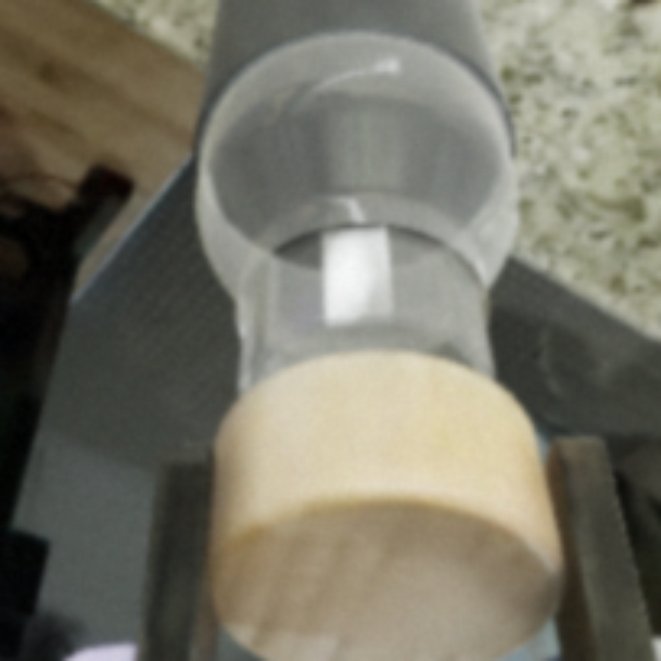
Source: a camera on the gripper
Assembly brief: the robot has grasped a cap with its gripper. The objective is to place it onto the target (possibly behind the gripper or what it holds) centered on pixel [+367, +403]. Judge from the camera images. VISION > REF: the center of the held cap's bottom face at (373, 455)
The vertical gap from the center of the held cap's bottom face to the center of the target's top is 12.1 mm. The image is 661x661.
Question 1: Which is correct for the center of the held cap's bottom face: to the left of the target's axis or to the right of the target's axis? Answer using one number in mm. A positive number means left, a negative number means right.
-1
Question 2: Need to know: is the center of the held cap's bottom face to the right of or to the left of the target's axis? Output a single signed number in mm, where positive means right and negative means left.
1
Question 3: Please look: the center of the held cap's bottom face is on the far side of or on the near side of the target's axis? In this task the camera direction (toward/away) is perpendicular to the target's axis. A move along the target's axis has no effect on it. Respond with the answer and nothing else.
near side
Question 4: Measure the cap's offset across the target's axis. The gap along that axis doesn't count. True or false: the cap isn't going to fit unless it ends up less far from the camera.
False
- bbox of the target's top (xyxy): [240, 315, 495, 479]
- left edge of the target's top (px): (239, 407)
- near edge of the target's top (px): (361, 313)
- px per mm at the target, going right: 6.0
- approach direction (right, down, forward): [0.03, -0.59, 0.81]
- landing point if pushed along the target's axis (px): (369, 393)
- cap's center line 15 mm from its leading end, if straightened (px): (378, 546)
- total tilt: 1 deg
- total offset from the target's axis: 3 mm
